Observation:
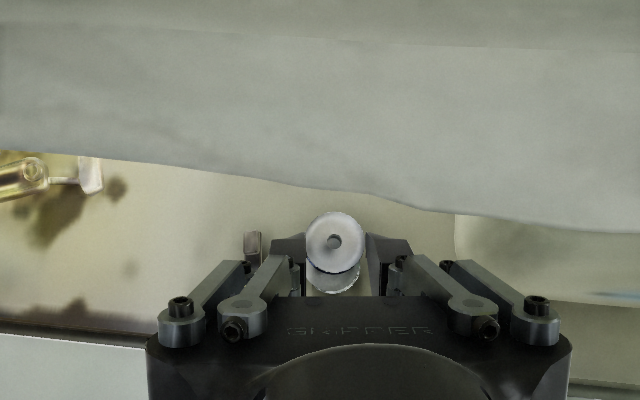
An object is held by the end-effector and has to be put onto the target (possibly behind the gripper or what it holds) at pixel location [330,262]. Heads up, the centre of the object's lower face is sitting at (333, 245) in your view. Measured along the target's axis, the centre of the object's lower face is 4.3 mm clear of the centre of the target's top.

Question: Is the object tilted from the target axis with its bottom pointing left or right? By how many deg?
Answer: 6 degrees left
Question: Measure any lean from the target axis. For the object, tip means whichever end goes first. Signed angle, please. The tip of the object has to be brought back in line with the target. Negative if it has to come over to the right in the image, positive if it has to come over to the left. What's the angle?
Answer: -6°
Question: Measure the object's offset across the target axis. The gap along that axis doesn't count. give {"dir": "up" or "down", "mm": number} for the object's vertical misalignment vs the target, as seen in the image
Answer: {"dir": "up", "mm": 7}
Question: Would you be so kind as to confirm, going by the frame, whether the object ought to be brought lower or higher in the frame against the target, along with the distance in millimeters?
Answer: Lower, 7 mm
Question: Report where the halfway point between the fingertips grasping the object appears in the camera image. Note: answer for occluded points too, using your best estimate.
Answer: (333, 238)
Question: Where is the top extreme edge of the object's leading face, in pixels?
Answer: (333, 216)
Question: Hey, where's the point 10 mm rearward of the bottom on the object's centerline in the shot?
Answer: (334, 241)
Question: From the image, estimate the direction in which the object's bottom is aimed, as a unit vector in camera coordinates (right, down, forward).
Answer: [-0.02, 0.22, 0.98]
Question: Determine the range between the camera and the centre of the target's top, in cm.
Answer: 24.2 cm
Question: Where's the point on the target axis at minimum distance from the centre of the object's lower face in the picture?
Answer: (330, 260)
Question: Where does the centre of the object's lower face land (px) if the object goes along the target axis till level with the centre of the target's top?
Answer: (333, 247)
